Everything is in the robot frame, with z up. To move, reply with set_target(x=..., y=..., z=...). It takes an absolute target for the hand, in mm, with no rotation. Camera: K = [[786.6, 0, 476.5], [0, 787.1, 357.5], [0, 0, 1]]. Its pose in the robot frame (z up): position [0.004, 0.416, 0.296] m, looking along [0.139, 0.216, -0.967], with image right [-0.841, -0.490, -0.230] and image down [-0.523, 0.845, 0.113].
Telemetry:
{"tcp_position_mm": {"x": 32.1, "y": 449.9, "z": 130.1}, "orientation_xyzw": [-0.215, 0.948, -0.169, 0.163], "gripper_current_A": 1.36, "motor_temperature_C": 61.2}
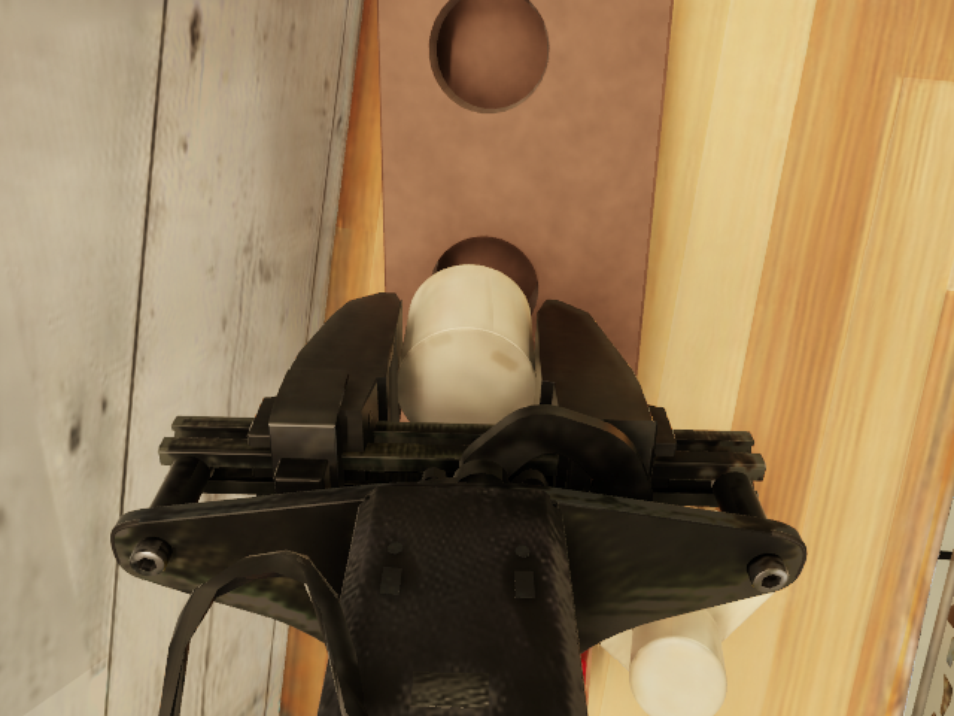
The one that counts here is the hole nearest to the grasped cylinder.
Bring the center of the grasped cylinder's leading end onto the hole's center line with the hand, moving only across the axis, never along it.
set_target(x=29.8, y=450.7, z=129.3)
